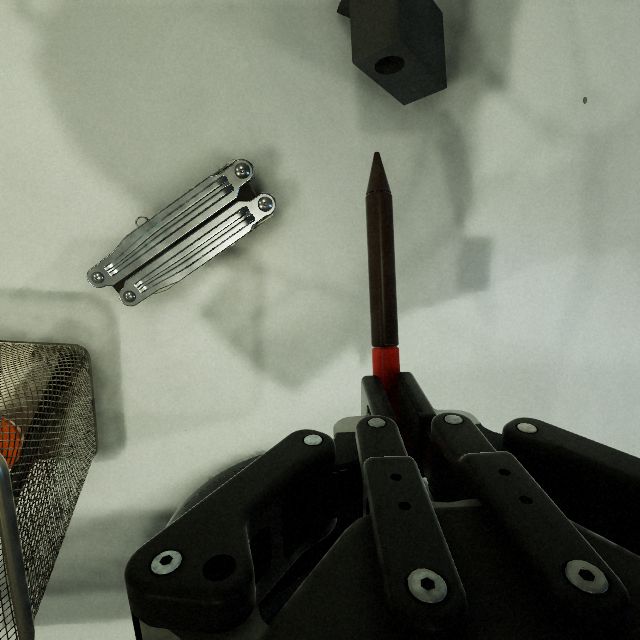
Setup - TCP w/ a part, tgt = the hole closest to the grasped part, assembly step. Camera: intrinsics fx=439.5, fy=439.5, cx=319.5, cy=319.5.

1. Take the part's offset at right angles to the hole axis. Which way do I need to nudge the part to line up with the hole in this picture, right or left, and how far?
Right, 6.6 mm
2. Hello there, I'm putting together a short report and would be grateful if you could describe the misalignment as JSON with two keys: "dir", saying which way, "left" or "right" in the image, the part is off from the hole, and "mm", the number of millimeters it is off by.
{"dir": "left", "mm": 6.6}
